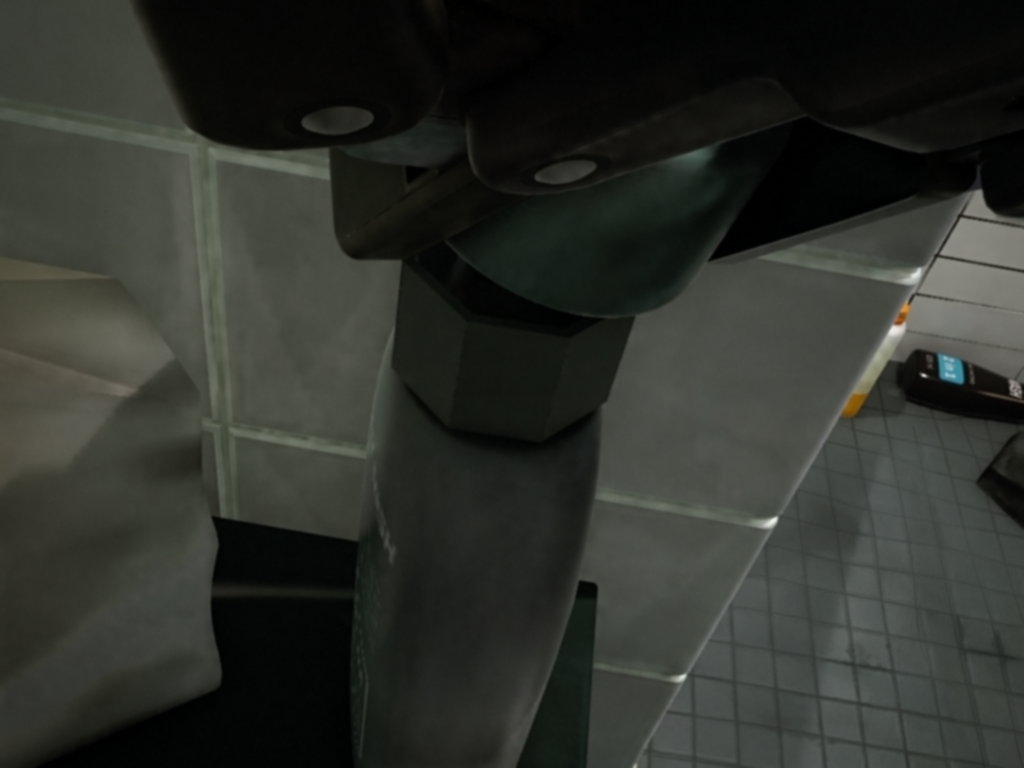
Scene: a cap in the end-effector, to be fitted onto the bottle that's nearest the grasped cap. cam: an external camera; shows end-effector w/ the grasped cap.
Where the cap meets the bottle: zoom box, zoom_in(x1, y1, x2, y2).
zoom_in(230, 0, 770, 540)
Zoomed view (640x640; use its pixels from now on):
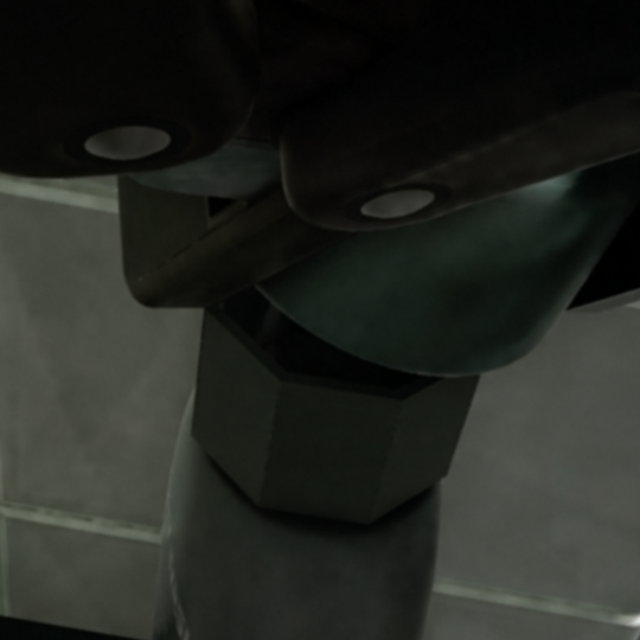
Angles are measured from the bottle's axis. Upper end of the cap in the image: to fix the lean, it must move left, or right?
left
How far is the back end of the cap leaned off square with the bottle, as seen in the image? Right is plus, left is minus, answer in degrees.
11.7°
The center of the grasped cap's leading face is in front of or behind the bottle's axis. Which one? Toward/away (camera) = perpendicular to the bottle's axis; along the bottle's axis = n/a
in front
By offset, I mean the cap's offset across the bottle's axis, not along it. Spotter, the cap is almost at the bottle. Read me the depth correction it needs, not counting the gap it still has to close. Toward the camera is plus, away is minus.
-5.3 mm
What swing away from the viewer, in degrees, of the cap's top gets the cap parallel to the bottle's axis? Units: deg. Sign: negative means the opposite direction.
-2.1
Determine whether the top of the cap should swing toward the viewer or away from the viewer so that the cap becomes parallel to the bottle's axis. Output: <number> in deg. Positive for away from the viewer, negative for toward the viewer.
-2.1
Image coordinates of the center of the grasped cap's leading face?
(380, 244)
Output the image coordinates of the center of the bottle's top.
(349, 292)
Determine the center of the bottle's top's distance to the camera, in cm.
13.5 cm
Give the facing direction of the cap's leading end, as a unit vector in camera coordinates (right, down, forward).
[-0.35, 0.63, 0.70]
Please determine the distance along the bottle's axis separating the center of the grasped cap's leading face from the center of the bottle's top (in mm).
11.2
